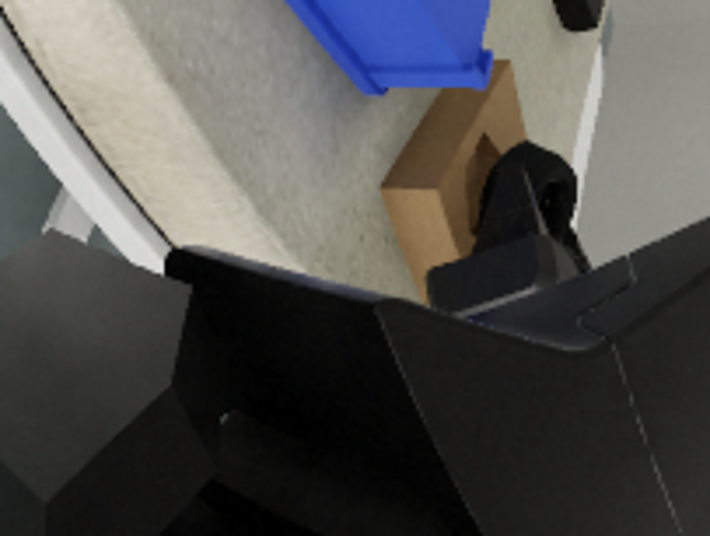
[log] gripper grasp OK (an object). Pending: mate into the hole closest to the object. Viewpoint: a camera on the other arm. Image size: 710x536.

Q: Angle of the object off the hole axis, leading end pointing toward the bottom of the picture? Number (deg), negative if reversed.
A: -19.9
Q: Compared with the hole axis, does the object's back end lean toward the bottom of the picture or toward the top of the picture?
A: down
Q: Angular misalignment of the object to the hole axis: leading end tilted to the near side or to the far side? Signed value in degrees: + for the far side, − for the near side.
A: 13.0
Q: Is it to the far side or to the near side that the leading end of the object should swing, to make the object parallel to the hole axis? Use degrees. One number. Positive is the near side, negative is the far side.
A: 13.0
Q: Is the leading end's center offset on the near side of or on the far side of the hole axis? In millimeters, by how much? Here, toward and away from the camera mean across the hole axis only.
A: Hard to tell from this view: somewhere between 17.0 mm to the near side and 4.0 mm to the far side. A closer look or another angle would help.
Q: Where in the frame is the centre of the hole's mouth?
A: (487, 192)
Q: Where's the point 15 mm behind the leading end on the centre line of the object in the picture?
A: (530, 201)
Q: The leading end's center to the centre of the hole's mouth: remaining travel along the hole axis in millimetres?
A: 13.5 mm
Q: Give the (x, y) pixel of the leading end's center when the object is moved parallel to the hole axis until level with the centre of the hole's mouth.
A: (487, 190)
